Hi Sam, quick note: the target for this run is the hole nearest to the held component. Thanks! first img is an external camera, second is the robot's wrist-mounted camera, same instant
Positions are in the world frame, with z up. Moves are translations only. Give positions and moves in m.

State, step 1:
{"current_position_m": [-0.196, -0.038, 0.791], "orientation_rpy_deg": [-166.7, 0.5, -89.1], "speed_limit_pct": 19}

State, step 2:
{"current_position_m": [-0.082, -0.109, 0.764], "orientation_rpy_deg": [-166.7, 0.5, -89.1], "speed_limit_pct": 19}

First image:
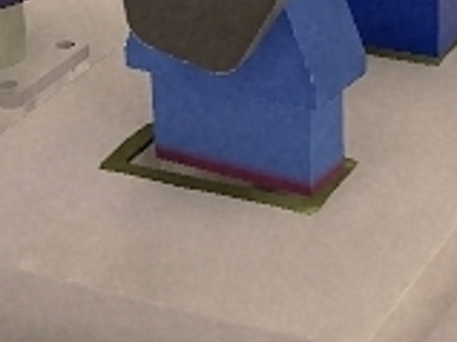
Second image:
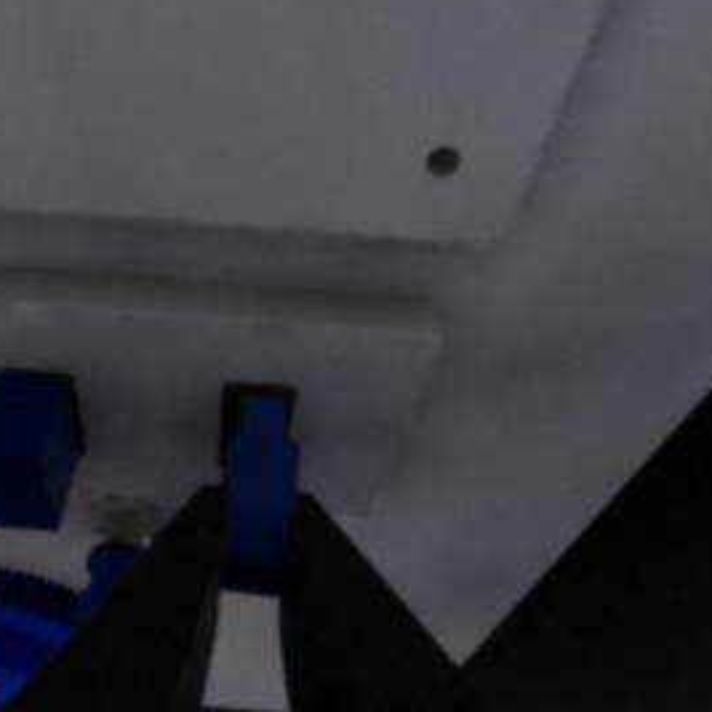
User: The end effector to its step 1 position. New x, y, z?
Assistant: [-0.196, -0.038, 0.791]

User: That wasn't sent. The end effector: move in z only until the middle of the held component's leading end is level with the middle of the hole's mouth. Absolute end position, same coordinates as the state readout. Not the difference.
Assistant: [-0.082, -0.109, 0.764]
